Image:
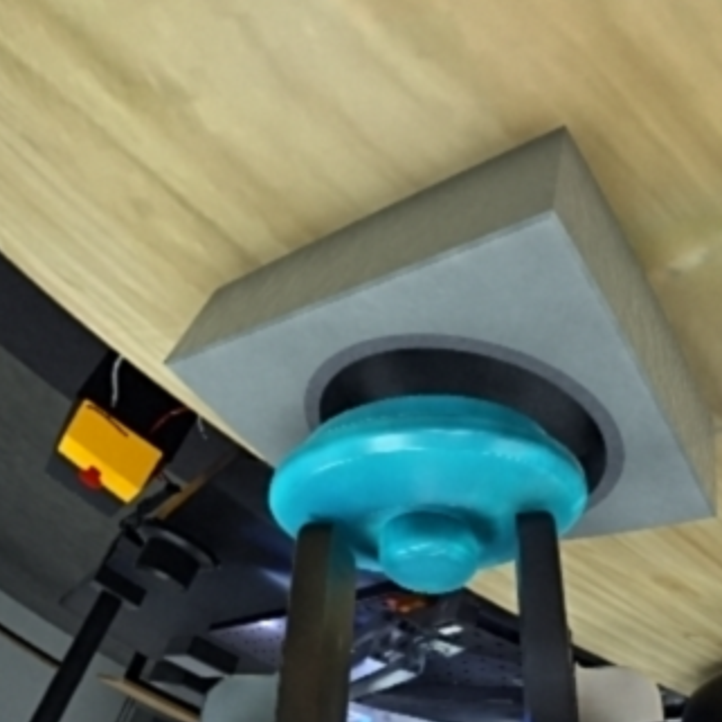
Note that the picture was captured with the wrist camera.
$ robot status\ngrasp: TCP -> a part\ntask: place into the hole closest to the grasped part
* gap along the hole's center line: 0.007 m
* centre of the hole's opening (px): (457, 450)

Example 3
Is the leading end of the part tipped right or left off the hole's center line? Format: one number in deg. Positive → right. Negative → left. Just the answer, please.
-16
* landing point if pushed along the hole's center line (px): (435, 439)
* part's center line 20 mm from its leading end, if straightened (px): (396, 560)

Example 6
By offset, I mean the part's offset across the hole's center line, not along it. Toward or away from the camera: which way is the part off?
Toward the camera

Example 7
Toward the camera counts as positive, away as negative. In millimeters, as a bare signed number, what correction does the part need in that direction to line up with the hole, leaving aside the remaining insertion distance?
-2
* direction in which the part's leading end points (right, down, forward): [0.02, -0.66, 0.75]
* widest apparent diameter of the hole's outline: 293 px
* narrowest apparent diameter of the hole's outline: 166 px
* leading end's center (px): (426, 467)
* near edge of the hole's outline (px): (488, 354)
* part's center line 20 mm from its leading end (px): (428, 566)
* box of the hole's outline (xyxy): [319, 348, 606, 523]
